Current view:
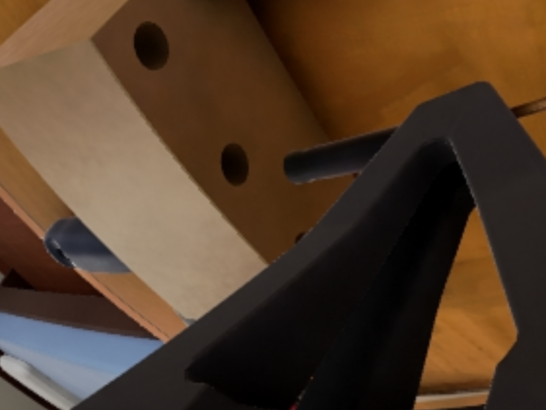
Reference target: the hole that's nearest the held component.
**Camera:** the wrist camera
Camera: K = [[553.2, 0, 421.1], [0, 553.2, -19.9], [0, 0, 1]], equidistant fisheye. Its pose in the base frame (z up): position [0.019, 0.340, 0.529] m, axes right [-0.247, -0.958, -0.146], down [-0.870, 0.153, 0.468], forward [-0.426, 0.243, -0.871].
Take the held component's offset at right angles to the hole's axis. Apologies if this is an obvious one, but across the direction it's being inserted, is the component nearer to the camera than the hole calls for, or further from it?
further
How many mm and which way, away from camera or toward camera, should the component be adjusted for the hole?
2.4 mm toward the camera.
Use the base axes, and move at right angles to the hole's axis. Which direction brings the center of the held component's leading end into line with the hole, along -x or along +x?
+x
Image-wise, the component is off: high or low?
Low
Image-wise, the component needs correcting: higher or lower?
Higher
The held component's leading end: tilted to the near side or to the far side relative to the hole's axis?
far side
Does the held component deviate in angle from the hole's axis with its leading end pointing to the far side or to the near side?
far side
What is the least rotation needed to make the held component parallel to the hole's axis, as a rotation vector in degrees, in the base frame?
[6, 1, -11]
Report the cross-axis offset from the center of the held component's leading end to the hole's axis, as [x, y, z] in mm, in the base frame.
[3.2, 0.3, 0.4]
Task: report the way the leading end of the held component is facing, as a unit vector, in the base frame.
[-0.29, 0.95, -0.10]
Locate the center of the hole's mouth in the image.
(235, 164)
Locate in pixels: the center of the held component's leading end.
(293, 168)
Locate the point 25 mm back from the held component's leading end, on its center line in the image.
(385, 147)
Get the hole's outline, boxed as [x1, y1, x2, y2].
[220, 142, 248, 186]
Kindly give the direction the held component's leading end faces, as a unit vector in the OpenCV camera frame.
[-0.82, 0.35, 0.44]
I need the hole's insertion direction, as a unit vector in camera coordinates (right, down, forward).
[-0.93, 0.24, 0.29]
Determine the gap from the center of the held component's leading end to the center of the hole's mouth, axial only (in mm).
14.1
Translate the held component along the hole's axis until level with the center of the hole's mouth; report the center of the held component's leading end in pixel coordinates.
(242, 172)
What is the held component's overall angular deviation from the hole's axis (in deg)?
12
